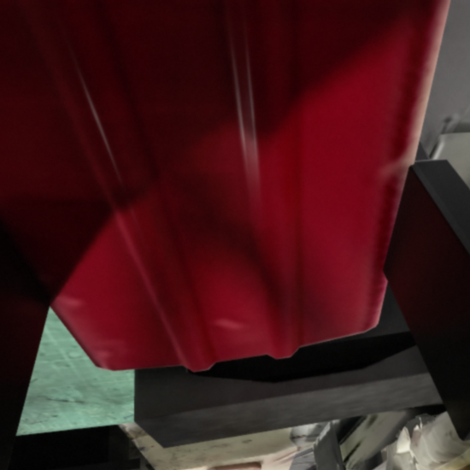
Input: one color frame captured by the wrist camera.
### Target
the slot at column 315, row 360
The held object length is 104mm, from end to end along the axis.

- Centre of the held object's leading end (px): (241, 355)
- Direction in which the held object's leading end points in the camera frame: [0.04, 0.59, 0.81]
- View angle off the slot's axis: 25 degrees
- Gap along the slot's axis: 12 mm
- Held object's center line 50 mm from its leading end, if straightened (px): (194, 176)
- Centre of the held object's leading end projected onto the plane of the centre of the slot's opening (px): (247, 376)
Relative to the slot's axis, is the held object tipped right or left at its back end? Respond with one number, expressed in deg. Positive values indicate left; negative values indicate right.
0
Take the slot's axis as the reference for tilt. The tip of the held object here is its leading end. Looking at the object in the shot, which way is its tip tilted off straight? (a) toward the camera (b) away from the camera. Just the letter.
a
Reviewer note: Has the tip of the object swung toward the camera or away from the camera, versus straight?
The tip has swung 7° toward the camera.
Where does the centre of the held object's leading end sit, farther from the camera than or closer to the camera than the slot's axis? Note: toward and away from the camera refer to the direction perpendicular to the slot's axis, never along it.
Closer
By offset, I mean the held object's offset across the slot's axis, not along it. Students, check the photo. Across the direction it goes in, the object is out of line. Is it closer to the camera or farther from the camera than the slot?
Closer
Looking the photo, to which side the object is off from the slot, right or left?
Left
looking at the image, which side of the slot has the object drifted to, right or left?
left
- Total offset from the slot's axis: 17 mm
